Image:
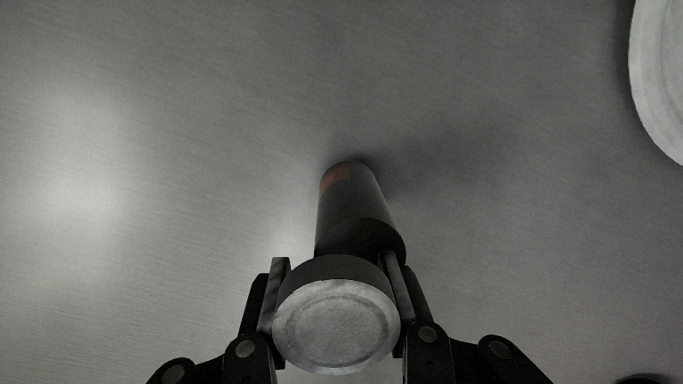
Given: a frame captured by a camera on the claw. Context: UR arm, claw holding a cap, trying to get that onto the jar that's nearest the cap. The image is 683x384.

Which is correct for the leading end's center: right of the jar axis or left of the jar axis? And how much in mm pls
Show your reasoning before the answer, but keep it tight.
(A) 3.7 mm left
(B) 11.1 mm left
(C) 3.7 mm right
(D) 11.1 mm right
Leading end at (335, 301), jar at (360, 259)
Gap along the axis ≈ 25.2 mm
Pushed straight on, it lands at (334, 260)
Its miss has a component of 25.7 px left
Scale that way ≈ 2.32 px/mm
Offset = 25.7 / 2.32 = 11.1 mm
So: B
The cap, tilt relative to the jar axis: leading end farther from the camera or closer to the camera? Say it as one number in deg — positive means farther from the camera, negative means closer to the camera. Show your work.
Leading end at (335, 301)
10 mm back along its center line: (336, 325)
If it were straight, that would be at (336, 323)
The difference has a component of 1.1 px farther from the camera
At about 2.4 px/mm, that's 1.1 / 2.4 = 0.5 mm
Its rear end leans asin(0.5 / 10) = 3° that way, so its leading end points closer to the camera
So: -3
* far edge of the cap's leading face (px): (341, 342)
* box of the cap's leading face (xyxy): [277, 254, 392, 342]
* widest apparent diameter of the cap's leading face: 115 px
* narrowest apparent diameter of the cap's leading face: 88 px
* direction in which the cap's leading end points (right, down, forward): [-0.05, -0.41, 0.91]
